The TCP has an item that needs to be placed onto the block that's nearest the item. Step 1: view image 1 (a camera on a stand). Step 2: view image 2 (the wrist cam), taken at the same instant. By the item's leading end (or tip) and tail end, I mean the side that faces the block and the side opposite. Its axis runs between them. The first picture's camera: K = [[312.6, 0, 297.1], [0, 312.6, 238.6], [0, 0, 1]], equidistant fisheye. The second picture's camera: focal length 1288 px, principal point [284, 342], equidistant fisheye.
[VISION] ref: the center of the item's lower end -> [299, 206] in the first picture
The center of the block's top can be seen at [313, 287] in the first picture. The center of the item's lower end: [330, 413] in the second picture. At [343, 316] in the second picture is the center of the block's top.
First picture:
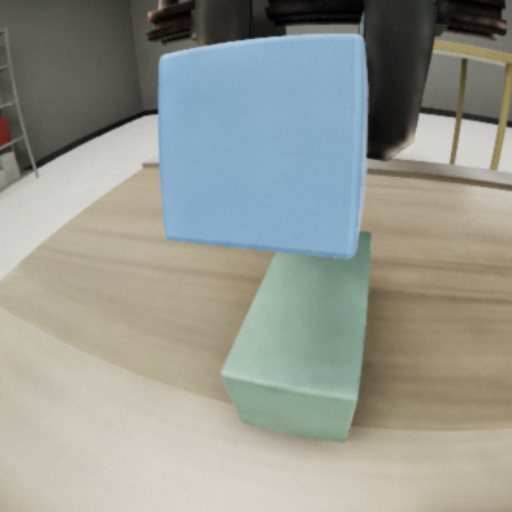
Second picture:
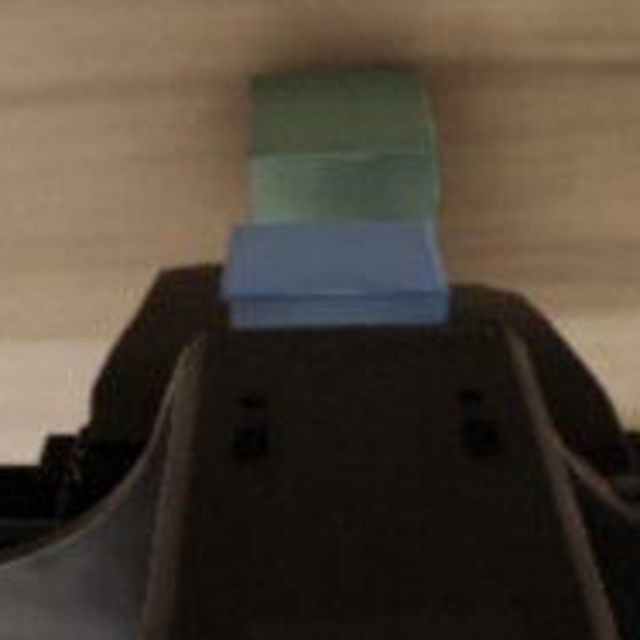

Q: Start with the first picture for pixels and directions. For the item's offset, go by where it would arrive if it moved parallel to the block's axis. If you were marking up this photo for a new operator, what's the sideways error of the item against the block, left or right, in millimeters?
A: Left, 3.0 mm

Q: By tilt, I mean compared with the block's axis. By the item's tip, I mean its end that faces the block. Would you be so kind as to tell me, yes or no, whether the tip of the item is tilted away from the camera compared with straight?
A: No

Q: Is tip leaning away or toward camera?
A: toward

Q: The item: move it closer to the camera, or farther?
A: Closer

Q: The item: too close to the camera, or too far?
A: Too far

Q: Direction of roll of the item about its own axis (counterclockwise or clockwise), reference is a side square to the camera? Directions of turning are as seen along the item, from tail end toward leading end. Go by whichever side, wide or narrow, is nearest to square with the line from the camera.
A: Clockwise

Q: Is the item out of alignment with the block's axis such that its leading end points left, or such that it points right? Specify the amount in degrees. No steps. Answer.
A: Left, 3°

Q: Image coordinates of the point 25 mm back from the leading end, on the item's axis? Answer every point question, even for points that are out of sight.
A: [301, 93]

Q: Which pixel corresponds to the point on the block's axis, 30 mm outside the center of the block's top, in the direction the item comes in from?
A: [312, 182]

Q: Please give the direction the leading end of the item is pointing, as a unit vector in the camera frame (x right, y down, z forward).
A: [-0.02, 0.95, 0.31]

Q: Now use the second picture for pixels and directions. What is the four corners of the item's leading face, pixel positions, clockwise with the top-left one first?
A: [228, 222], [428, 218], [419, 580], [244, 583]

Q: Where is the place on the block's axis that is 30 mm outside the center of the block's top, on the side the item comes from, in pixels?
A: [354, 442]

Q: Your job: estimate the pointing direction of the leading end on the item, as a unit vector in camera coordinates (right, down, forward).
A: [0.01, -0.40, 0.92]

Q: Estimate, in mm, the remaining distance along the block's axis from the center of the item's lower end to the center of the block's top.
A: 23.8 mm

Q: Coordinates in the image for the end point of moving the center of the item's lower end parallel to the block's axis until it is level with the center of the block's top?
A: [324, 315]

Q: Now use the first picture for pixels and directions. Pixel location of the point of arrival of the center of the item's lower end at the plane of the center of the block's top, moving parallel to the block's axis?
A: [302, 285]

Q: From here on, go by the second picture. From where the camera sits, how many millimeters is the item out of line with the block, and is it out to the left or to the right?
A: 3.1 mm, to the left

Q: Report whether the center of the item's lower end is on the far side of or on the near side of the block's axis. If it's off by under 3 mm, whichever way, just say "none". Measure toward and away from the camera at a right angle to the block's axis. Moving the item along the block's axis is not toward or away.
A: none
